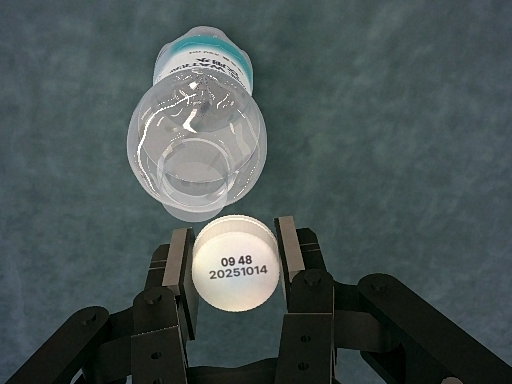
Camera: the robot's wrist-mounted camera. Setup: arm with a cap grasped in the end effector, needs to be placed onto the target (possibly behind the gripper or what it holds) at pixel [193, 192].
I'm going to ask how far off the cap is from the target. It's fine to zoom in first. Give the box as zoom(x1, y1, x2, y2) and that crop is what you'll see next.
zoom(120, 100, 400, 380)
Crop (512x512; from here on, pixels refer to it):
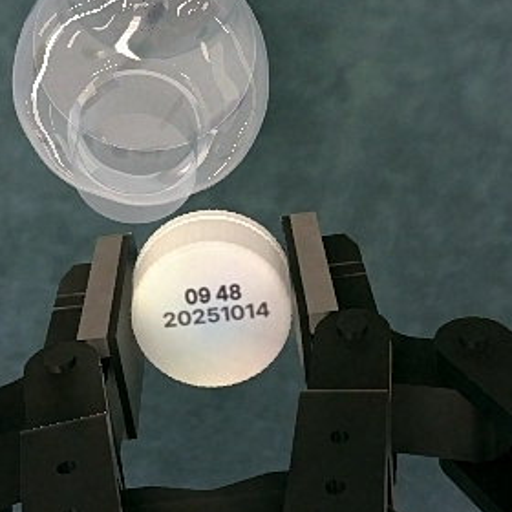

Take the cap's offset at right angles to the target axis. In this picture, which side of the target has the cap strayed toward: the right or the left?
It has strayed toward the right.

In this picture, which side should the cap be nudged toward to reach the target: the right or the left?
It should be nudged toward the left.
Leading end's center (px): (212, 283)
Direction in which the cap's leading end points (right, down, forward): [-0.03, -0.31, 0.95]
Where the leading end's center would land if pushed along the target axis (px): (210, 236)
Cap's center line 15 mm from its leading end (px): (211, 318)
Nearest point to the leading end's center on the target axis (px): (130, 214)
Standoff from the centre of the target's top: 17.7 mm
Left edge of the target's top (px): (71, 168)
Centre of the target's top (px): (134, 169)

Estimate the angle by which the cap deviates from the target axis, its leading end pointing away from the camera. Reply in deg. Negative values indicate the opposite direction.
9
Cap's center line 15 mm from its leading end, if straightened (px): (214, 330)

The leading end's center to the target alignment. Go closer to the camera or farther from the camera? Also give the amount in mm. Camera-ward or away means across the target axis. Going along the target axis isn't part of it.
Closer, 15.2 mm

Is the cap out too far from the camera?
Yes
